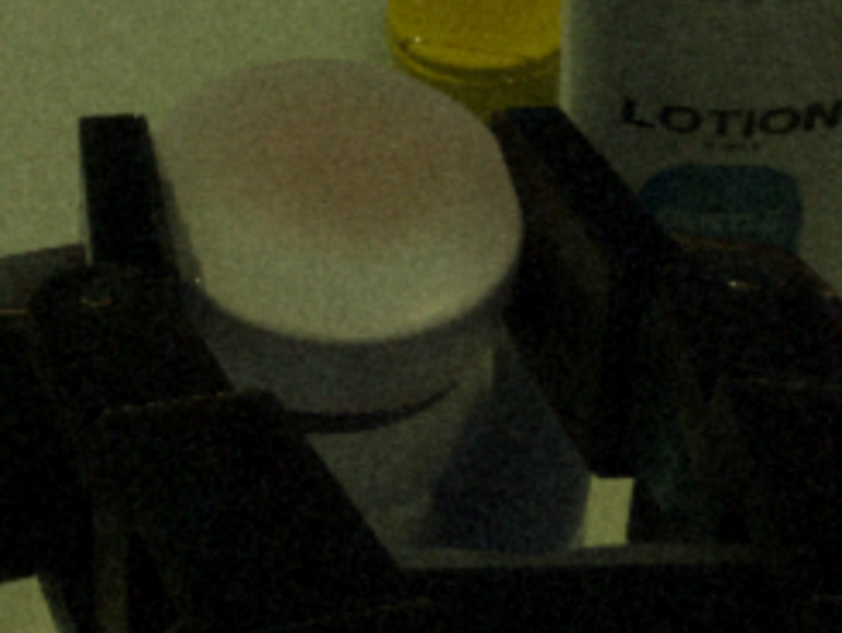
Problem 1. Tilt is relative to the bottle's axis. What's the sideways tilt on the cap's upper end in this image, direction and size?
Right, 9.2°
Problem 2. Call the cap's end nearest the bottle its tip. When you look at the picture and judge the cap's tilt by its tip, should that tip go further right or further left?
The tip should go further right.
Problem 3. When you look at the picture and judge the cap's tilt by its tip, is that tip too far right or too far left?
The tip is too far left.
